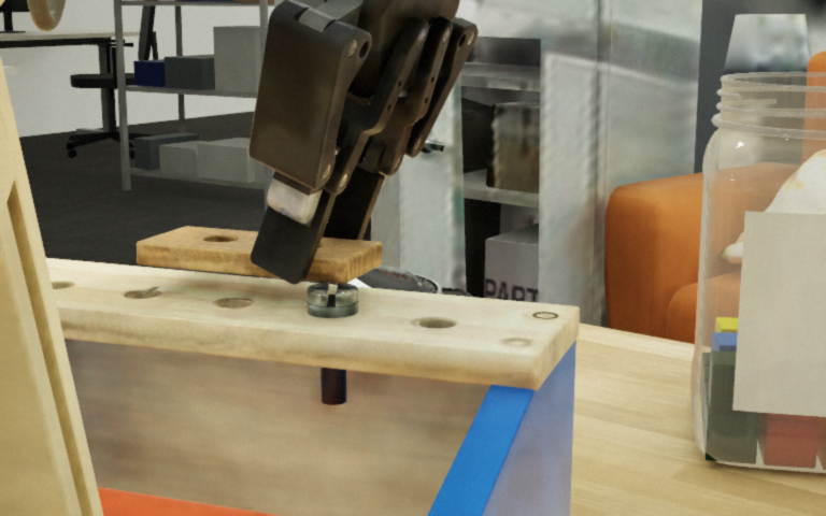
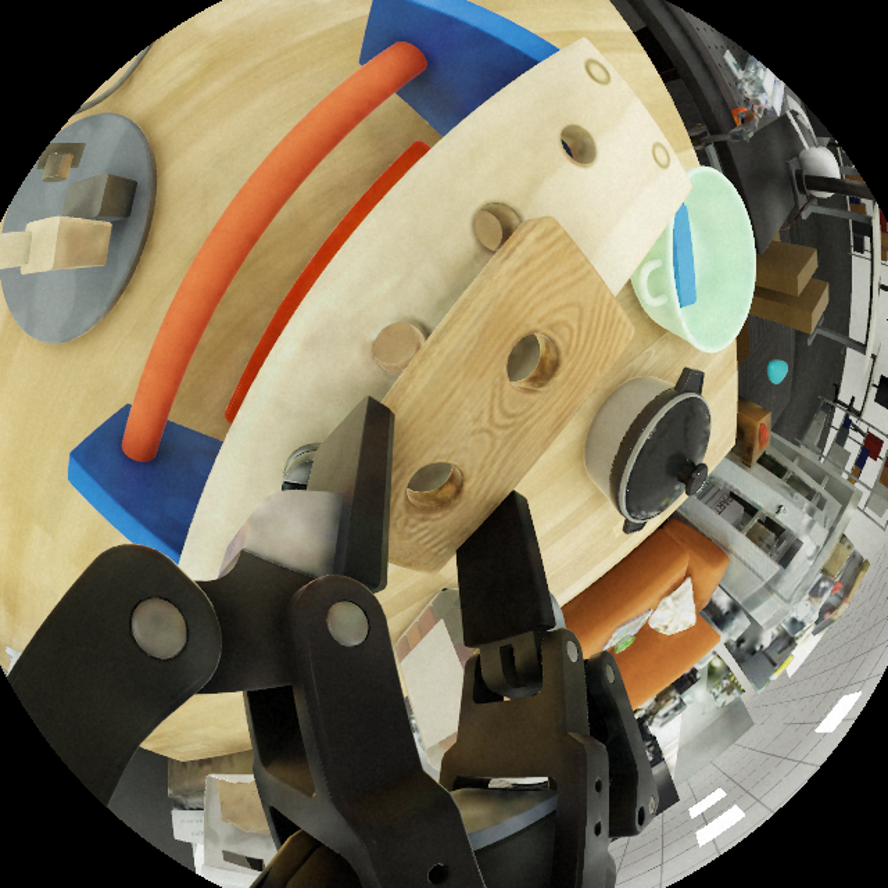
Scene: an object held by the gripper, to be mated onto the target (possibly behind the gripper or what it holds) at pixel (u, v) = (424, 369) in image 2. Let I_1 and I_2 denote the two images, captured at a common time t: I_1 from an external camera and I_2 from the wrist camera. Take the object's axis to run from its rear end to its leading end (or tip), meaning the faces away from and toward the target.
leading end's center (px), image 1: [260, 264]
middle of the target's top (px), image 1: [246, 297]
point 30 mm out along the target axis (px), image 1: [243, 221]
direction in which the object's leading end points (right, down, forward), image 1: [-0.02, 0.98, 0.20]
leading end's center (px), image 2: [471, 410]
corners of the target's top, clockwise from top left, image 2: [584, 35], [695, 187], [321, 651], [167, 602]
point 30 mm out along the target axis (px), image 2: [466, 413]
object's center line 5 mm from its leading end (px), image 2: [479, 418]
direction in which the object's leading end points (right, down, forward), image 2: [-0.31, -0.46, 0.83]
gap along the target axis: 10.6 mm
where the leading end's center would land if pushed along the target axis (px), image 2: [456, 396]
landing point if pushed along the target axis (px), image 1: [261, 290]

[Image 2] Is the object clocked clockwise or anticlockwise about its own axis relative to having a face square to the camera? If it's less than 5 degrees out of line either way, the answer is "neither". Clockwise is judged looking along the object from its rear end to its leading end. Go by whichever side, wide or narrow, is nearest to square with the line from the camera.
anticlockwise

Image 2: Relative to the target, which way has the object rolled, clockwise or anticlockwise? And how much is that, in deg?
anticlockwise, 1 degree

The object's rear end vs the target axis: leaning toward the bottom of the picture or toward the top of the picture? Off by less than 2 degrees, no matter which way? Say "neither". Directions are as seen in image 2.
neither

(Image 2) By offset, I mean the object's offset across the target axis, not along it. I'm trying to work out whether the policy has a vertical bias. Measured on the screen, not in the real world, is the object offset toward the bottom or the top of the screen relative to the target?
Bottom

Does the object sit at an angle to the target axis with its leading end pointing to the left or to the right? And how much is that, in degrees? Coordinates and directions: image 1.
left, 1 degree

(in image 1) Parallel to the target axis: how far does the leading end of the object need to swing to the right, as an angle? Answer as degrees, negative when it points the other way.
1
